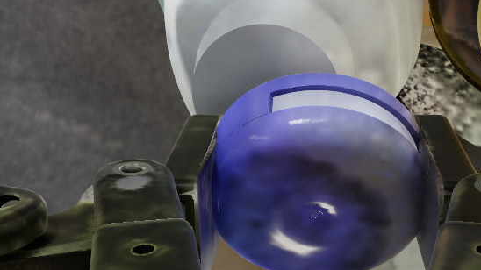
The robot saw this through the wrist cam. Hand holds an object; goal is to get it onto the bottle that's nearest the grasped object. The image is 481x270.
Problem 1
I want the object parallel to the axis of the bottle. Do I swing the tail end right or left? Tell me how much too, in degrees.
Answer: 8° left
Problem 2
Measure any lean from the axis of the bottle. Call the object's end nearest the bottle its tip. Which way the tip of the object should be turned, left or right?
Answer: It should be turned to the right.
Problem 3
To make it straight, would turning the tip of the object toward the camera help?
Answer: No
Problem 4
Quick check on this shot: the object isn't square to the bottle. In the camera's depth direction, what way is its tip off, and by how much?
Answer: Toward the camera, 15°
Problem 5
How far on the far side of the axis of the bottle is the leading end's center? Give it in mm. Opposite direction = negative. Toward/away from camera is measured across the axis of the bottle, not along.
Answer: 3.7
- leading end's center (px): (318, 154)
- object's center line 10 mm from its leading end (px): (317, 193)
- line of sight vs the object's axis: 43°
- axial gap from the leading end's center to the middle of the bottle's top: 11.9 mm
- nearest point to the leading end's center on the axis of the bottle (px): (256, 119)
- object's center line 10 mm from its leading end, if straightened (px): (313, 179)
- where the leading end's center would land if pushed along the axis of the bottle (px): (323, 129)
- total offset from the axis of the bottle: 13.6 mm
